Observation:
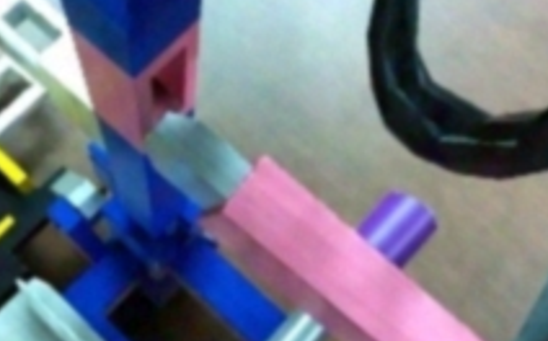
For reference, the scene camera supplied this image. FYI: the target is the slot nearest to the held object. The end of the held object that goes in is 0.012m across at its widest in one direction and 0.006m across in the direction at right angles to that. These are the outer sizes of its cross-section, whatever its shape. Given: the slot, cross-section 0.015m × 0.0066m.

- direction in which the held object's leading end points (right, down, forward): [-0.77, -0.63, -0.09]
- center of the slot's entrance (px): (168, 93)
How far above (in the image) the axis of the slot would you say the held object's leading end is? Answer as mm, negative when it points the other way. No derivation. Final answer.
-4.9
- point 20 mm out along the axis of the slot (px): (277, 185)
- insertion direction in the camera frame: [-0.71, -0.67, 0.21]
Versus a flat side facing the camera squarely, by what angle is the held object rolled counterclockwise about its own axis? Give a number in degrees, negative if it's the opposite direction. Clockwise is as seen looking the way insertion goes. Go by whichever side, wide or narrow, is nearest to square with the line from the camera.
-17
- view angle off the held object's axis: 90°
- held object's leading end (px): (153, 127)
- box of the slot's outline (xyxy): [150, 45, 186, 133]
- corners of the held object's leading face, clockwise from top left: (171, 106), (156, 125), (137, 147), (150, 131)
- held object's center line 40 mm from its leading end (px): (365, 306)
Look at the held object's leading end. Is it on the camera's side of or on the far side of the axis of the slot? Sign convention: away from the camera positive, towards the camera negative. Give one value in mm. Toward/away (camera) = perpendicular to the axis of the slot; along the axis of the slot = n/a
-2.0
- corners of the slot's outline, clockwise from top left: (150, 79), (186, 45), (183, 105), (153, 133)
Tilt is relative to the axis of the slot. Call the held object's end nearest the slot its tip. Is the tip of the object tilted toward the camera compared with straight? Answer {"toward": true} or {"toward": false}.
{"toward": true}
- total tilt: 18°
